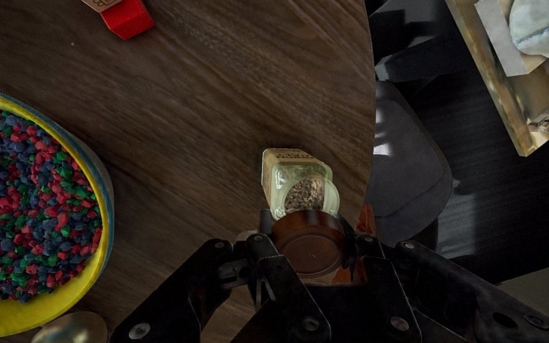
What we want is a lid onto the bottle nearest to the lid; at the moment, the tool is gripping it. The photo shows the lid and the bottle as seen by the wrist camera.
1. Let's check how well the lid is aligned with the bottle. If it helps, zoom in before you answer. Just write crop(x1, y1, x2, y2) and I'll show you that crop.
crop(210, 110, 360, 260)
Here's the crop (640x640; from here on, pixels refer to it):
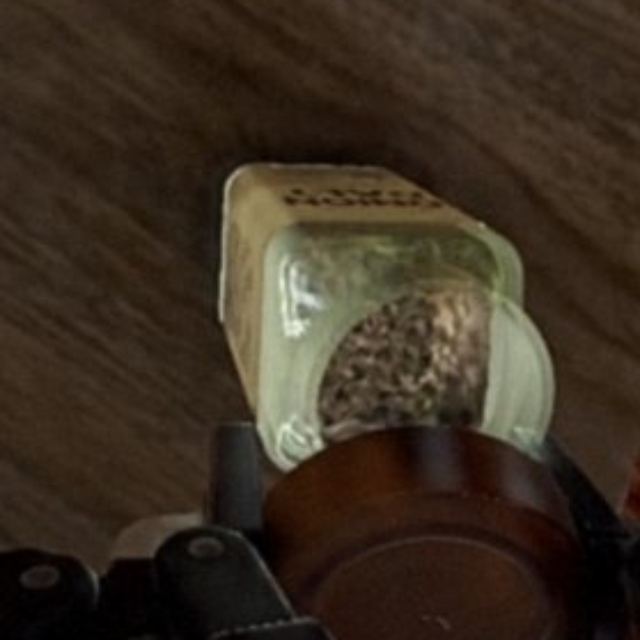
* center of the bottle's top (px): (431, 403)
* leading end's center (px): (409, 547)
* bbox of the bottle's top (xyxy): [305, 279, 554, 521]
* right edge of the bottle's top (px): (555, 396)
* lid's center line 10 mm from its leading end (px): (421, 605)
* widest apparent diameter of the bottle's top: 260 px
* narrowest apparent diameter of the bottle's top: 231 px
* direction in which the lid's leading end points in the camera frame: [-0.04, -0.53, 0.85]
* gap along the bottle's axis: 13.7 mm
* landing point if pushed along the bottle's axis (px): (385, 503)

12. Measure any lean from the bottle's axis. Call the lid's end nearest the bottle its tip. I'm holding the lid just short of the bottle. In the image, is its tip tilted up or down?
Up

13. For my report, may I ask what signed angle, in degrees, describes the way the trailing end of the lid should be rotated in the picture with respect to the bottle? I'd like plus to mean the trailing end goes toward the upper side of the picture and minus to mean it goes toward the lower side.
+18.3°

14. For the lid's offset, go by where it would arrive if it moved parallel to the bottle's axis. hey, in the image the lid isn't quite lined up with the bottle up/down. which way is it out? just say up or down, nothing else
down

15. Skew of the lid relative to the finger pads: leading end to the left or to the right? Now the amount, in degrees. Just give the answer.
right, 0.3°

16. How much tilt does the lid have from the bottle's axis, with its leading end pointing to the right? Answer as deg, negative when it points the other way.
+5.7
